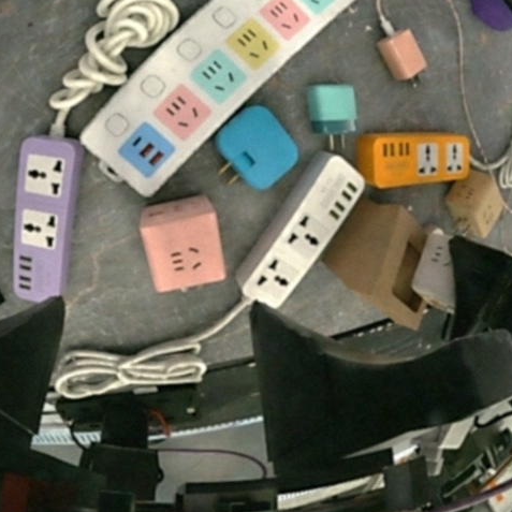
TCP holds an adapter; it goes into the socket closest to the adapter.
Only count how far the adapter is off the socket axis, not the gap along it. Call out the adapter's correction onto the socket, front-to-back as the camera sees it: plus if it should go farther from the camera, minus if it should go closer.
-21 mm
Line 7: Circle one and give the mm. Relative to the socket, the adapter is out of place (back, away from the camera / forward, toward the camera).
Back, away from the camera, 21 mm
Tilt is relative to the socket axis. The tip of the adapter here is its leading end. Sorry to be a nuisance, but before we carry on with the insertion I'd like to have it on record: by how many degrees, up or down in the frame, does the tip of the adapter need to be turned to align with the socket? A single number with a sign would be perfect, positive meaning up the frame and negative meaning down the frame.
-4°
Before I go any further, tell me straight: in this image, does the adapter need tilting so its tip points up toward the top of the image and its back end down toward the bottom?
No
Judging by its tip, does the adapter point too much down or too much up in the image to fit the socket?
up
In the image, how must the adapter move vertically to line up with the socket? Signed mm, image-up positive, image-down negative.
-8 mm
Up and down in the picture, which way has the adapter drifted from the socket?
Up
